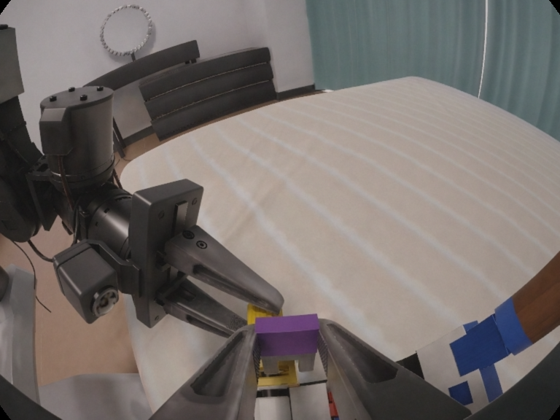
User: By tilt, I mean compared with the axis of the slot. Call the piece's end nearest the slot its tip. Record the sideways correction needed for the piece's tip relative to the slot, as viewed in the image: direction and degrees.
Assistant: Right, 4°

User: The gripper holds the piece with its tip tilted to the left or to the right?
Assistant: The tip is tilted to the left.

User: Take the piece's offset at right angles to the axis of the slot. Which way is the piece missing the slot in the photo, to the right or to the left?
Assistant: It's missing it to the right.

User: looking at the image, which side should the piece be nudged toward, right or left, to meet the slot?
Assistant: left

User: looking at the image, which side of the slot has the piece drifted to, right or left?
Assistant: right

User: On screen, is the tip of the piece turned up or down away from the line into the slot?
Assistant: down

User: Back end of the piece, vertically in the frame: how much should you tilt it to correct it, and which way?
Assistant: 18°, down

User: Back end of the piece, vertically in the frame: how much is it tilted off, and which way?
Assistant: 18°, up
